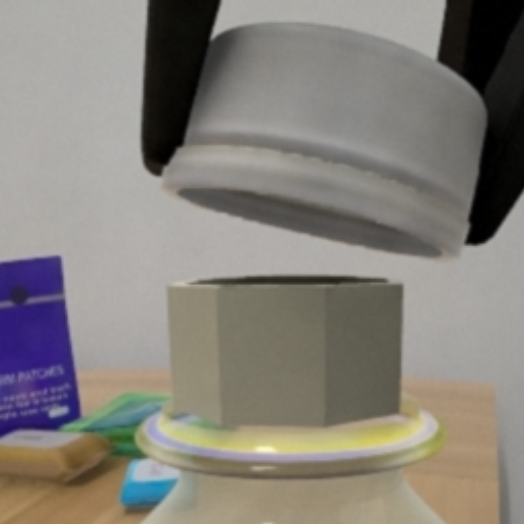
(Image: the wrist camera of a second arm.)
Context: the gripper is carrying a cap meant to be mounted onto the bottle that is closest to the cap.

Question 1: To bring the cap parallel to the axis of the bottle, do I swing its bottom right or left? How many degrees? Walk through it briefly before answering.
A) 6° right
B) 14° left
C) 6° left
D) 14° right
Bottom at [310, 221]
10 mm back along its center line: [333, 129]
If it were straight, that would be at [308, 124]
The difference has a component of 25.0 px right
At about 10.33 px/mm, that's 25.0 / 10.33 = 2.4 mm
Its top leans asin(2.4 / 10) = 14° that way, so its bottom points left
Answer: D
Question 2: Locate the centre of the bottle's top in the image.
[289, 279]
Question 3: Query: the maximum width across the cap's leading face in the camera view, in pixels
308 px
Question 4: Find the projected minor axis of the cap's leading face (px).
35 px
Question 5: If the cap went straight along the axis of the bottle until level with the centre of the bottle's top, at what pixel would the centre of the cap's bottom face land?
[310, 279]
